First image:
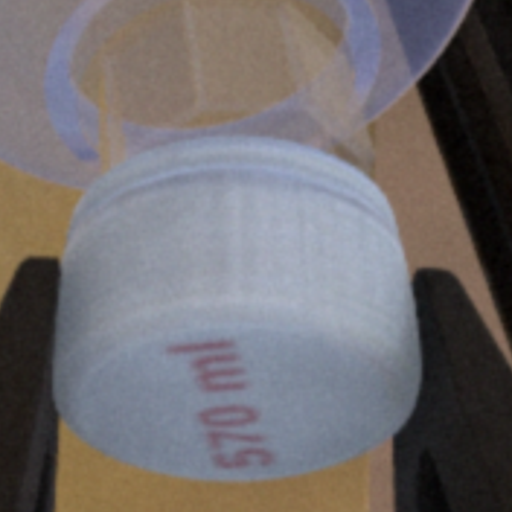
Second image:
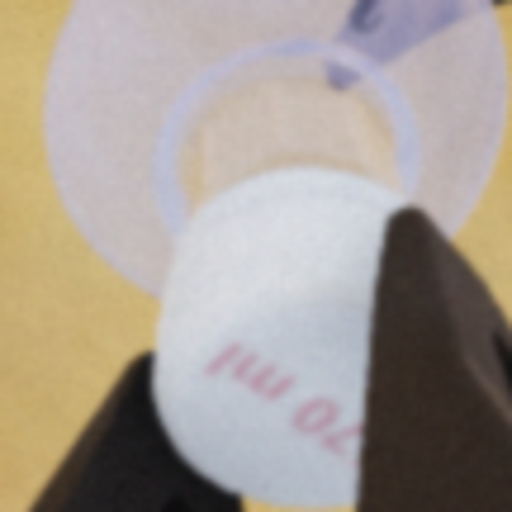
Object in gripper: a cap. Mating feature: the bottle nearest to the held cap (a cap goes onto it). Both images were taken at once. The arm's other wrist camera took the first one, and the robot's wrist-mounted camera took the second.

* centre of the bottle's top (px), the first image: (238, 195)
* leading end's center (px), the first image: (232, 238)
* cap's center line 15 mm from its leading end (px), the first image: (234, 374)
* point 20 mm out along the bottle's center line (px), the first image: (270, 366)
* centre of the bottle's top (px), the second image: (299, 240)
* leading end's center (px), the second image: (306, 275)
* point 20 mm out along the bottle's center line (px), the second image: (316, 355)
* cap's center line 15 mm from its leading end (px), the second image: (311, 378)
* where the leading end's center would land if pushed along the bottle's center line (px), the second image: (304, 257)
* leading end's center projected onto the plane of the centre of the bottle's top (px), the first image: (227, 210)
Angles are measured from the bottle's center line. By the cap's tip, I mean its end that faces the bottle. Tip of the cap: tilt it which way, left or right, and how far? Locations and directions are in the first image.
7° to the left
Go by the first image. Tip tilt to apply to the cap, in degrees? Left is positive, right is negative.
+7°
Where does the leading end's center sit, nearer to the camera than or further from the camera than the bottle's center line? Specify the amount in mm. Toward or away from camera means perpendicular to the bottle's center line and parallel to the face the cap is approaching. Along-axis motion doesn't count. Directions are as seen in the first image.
further, 2.0 mm
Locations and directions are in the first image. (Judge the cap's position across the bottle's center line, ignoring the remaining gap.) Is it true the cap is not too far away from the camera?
No
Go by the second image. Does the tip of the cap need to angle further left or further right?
Further left
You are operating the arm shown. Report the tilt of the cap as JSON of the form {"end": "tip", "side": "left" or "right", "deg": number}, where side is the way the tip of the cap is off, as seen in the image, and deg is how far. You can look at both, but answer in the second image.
{"end": "tip", "side": "right", "deg": 4}
